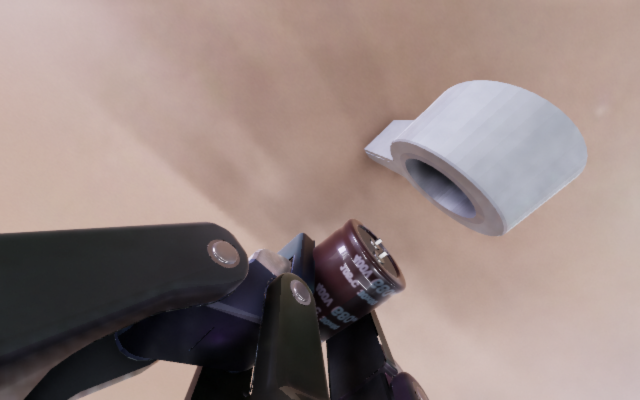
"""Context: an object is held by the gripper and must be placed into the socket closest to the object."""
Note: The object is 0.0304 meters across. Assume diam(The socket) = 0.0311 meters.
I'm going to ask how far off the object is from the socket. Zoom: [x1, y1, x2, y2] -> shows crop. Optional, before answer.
[250, 70, 560, 380]
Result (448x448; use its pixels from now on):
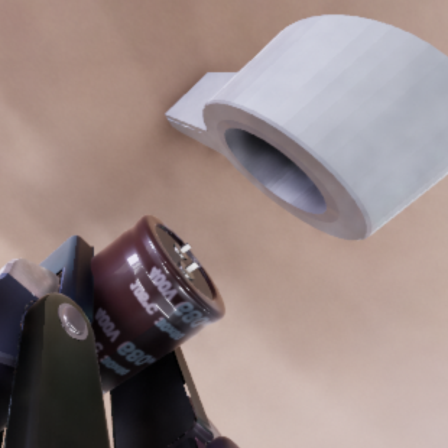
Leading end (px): (193, 253)
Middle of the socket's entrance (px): (269, 170)
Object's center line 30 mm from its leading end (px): (107, 316)
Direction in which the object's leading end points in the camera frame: [0.71, -0.65, -0.27]
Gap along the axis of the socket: 29.3 mm
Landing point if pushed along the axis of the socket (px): (286, 172)

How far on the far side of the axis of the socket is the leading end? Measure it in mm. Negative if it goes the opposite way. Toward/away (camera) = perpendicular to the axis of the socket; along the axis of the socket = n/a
-7.1

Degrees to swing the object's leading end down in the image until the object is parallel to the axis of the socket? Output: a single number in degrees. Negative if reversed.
-4

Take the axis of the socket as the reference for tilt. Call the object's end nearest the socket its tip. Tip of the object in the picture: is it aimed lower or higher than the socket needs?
lower

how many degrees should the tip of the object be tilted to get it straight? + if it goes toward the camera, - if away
-7°
